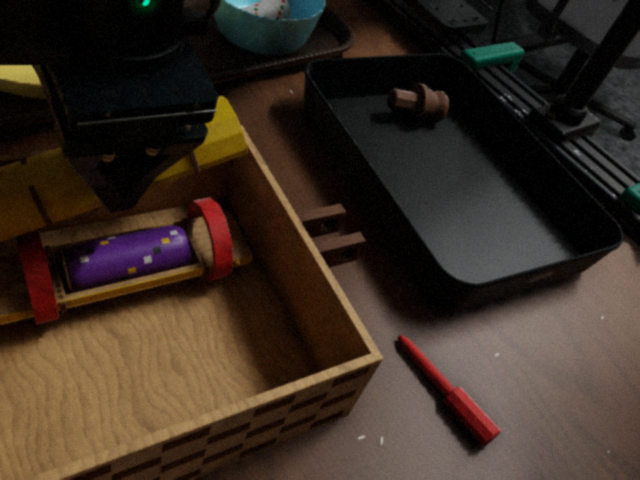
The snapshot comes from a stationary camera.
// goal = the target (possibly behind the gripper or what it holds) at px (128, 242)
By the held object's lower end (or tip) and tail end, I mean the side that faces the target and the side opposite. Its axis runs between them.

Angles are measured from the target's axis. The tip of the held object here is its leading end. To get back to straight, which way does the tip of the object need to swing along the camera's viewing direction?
Toward the camera
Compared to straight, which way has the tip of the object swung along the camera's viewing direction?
Away from the camera
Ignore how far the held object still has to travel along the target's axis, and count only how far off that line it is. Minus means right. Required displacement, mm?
-6.2 mm
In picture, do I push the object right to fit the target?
Yes
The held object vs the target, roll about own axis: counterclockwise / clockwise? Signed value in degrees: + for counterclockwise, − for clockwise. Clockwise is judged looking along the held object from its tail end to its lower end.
+1
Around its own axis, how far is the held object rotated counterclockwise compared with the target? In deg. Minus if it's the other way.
+1
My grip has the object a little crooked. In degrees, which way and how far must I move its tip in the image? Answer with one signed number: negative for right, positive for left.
13°
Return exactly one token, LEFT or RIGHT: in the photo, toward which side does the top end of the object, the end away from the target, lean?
LEFT
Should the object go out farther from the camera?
No
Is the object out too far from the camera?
Yes
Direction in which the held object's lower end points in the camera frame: [-0.05, 0.51, 0.86]
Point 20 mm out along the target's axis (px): [127, 220]
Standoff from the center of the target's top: 32.3 mm
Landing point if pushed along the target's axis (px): [116, 208]
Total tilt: 15°
